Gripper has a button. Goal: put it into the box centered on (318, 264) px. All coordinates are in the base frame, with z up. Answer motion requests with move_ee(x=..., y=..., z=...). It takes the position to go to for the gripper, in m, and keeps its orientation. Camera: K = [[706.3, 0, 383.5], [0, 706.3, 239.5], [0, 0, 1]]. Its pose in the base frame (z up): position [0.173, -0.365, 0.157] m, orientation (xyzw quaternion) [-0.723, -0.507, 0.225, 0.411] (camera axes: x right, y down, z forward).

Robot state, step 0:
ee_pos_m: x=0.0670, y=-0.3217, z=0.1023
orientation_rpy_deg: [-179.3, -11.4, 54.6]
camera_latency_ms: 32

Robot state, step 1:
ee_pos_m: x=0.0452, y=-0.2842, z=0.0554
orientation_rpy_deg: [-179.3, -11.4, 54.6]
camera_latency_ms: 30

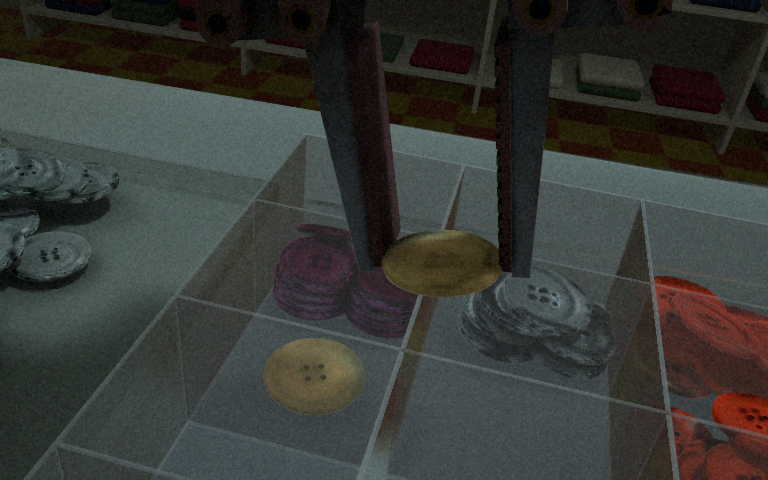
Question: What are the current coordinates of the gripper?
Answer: x=0.0452, y=-0.2842, z=0.0554
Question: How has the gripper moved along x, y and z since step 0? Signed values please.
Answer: x=-0.0218, y=0.0375, z=-0.0469
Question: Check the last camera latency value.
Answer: 30 ms
